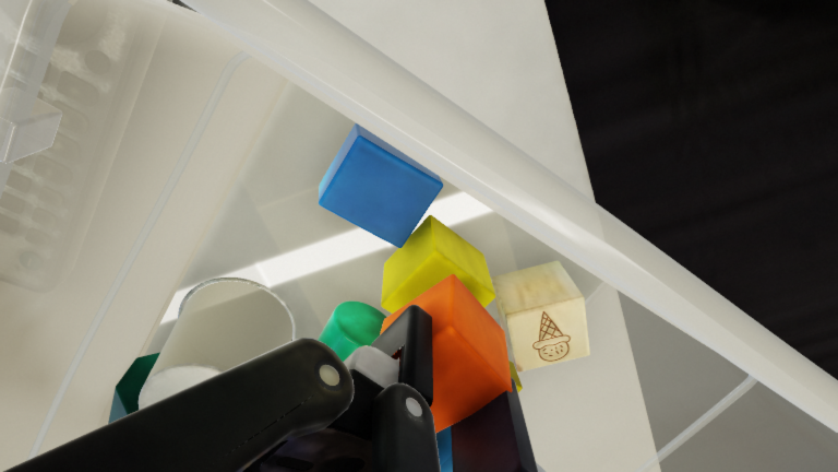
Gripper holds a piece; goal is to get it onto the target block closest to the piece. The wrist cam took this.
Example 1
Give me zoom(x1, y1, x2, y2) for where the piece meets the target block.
zoom(320, 200, 530, 410)
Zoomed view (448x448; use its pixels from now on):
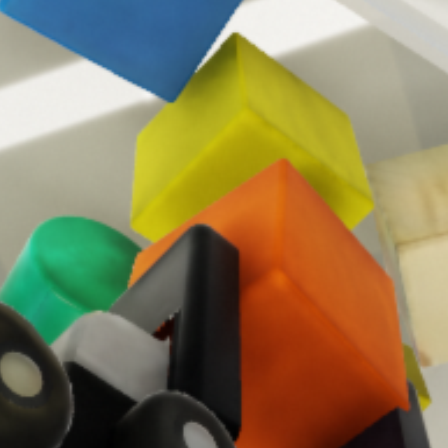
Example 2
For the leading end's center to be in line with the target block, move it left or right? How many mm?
Left, 0.3 mm
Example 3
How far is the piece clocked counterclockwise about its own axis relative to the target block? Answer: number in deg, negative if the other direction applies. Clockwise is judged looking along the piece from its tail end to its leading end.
-9.5
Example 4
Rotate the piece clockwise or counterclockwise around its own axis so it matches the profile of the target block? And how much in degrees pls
Counterclockwise, 9.5°
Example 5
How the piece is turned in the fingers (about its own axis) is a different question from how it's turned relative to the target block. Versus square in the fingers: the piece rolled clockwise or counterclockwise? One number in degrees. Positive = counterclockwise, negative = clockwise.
-8.9
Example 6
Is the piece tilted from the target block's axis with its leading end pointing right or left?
Right
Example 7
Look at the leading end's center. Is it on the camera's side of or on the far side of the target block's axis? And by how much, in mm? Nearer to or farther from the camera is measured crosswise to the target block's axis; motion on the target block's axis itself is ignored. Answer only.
0.0 mm
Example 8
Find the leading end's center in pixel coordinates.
(264, 266)
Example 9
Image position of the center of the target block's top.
(254, 219)
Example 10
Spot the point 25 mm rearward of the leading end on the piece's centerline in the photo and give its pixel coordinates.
(260, 382)
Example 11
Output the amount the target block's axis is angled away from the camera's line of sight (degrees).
34.9°
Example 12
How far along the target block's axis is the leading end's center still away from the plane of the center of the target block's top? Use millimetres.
13.0 mm
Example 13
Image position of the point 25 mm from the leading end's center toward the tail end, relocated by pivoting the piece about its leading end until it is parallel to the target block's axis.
(285, 382)
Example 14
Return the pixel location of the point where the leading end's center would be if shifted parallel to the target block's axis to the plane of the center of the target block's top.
(256, 218)
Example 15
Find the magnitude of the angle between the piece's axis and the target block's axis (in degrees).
7.6°
